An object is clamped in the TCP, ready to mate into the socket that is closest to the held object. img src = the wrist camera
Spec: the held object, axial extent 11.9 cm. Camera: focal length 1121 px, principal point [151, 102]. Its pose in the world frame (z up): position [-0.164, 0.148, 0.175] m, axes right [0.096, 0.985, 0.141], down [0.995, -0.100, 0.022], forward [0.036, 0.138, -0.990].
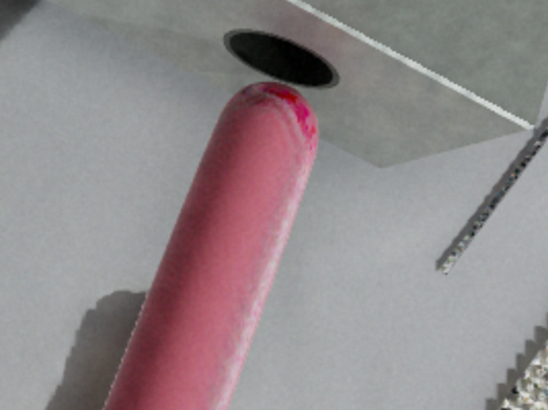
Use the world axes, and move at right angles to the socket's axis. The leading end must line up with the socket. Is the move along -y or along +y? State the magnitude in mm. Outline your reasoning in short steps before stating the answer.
Move right ≈ -1.7 mm, along [0.43, 0.87, 0.24]
Move farther from the camera ≈ -1.8 mm, along [0.36, 0.08, -0.93]
y: -1.7 × 0.87 + -1.8 × 0.08 = -1.6 mm
So: 1.6 mm -y
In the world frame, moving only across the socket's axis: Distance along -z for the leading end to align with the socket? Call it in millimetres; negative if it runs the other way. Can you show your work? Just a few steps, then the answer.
Move right ≈ -1.7 mm, along [0.43, 0.87, 0.24]
Move farther from the camera ≈ -1.8 mm, along [0.36, 0.08, -0.93]
z: -1.7 × 0.24 + -1.8 × -0.93 = 1.3 mm
So: -1.3
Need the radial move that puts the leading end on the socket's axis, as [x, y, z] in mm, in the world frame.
[-1.4, -1.6, 1.3]
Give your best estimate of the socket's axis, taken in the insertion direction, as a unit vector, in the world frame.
[-0.83, 0.48, -0.28]
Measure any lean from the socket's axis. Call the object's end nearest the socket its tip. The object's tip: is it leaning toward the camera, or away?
away
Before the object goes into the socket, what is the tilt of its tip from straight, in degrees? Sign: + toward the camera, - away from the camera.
-2°
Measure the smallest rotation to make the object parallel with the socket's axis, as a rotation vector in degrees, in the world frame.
[1, 2, 0]
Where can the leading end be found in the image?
[284, 87]
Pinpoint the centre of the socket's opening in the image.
[280, 60]
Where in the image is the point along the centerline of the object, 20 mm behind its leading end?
[232, 230]
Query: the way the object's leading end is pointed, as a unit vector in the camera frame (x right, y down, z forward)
[0.36, -0.87, 0.34]
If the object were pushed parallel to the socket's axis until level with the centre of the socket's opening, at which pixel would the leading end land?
[291, 69]
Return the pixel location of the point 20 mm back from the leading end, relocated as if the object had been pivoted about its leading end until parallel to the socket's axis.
[231, 231]
